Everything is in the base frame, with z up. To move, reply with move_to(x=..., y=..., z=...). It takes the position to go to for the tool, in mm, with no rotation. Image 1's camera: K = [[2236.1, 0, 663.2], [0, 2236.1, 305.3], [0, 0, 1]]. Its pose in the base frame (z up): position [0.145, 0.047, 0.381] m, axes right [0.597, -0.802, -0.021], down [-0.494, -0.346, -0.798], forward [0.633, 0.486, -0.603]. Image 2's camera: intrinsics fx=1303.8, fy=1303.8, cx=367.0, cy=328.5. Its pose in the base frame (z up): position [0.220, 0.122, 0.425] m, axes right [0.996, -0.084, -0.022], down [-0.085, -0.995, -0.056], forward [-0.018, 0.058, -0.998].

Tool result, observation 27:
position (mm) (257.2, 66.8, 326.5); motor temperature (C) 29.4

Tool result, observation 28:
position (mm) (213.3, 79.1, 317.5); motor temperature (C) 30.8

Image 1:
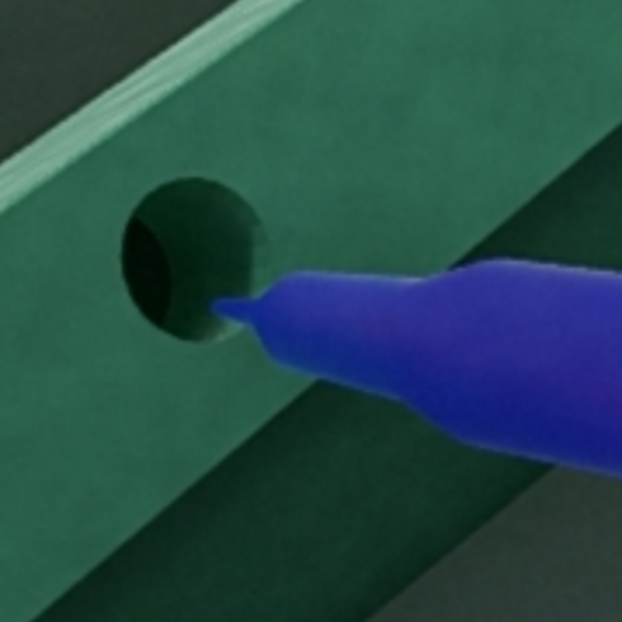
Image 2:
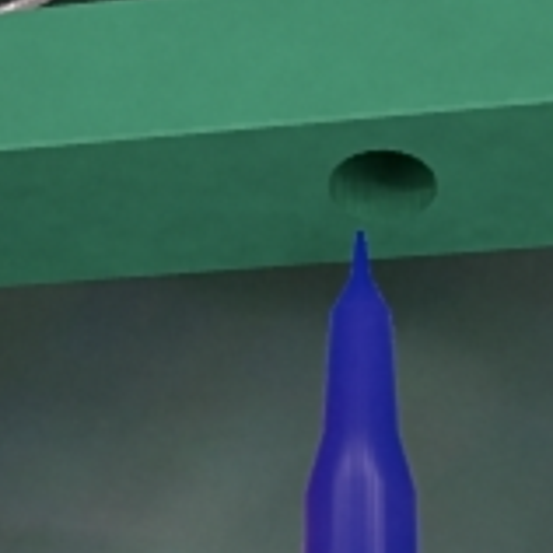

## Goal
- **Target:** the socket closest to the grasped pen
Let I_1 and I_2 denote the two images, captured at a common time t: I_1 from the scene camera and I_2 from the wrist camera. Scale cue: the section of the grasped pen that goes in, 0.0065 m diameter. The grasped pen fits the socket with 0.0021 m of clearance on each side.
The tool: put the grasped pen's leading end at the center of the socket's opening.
move_to(x=215.9, y=83.3, z=317.9)
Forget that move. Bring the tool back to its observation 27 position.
move_to(x=257.2, y=66.8, z=326.5)
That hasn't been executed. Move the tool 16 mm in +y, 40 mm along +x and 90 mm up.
move_to(x=253.3, y=95.1, z=407.5)
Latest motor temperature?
30.8 C
